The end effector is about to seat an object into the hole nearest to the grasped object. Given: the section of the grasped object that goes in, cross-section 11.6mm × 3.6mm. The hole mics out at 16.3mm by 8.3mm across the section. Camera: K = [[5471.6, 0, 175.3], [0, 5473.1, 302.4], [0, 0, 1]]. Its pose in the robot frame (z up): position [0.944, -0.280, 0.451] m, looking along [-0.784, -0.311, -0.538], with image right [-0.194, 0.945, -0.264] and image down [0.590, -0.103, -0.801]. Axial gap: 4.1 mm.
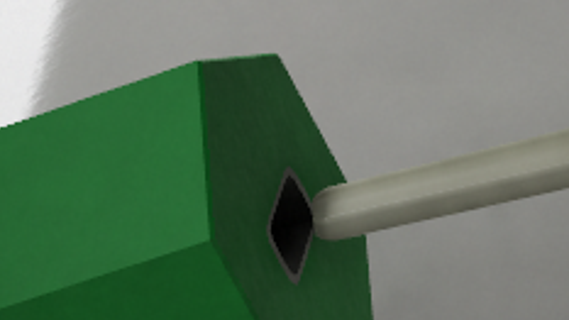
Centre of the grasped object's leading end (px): (314, 217)
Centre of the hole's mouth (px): (292, 224)
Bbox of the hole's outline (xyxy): [271, 176, 312, 274]
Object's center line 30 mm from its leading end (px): (527, 167)
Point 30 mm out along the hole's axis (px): (488, 160)
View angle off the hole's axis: 68°
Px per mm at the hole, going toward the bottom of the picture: 7.3
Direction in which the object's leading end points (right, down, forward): [-0.96, 0.23, 0.16]
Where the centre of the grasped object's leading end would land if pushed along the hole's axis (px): (288, 226)
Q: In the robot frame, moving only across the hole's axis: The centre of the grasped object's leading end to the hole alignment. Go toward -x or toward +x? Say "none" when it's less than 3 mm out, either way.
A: none
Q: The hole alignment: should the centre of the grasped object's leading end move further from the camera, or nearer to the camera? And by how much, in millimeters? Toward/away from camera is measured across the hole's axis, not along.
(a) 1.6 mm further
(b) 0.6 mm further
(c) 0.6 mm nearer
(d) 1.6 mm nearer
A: a
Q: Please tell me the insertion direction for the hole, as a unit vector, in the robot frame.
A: [0.03, -0.98, -0.21]
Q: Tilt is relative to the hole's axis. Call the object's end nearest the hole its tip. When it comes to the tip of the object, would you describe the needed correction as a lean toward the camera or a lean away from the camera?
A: Away
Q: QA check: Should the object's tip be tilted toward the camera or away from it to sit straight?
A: The tip should be tilted 14° away from the camera.
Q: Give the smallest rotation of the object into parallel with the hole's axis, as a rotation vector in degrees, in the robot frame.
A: [11, 2, -9]
